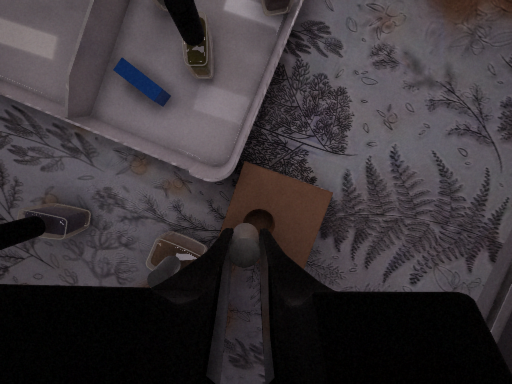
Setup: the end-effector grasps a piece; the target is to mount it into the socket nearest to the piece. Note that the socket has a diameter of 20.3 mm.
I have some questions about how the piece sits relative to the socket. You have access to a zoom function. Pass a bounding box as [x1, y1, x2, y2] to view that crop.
[190, 180, 300, 290]
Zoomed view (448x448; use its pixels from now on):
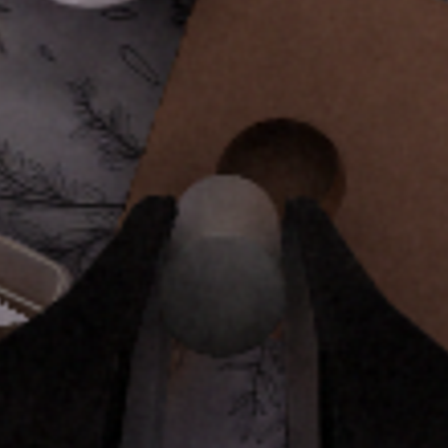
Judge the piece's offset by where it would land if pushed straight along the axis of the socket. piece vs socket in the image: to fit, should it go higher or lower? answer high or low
high
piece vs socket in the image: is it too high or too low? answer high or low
low
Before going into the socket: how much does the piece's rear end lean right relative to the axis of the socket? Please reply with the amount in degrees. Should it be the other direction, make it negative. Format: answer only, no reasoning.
-0.5
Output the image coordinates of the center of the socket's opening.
(280, 182)
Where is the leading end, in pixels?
(225, 227)
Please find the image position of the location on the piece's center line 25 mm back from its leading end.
(221, 286)
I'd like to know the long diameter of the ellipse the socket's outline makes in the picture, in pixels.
131 px
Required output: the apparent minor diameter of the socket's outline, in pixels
127 px
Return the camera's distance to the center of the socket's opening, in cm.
17.8 cm
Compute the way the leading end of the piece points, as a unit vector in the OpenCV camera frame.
[-0.02, -0.12, 0.99]
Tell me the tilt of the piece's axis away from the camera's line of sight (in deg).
15.9 degrees
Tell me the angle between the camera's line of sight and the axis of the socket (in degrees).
14.1 degrees
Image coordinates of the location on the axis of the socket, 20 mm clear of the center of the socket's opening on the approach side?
(286, 217)
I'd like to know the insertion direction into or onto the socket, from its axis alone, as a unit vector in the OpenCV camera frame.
[-0.03, -0.12, 0.99]
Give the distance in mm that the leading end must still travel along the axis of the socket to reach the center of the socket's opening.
Unclear from nearly end-on: roughly 10 to 29 mm. A side view would settle it.
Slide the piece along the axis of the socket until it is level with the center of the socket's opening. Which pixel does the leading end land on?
(225, 191)
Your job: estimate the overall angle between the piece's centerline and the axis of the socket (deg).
0.5 degrees
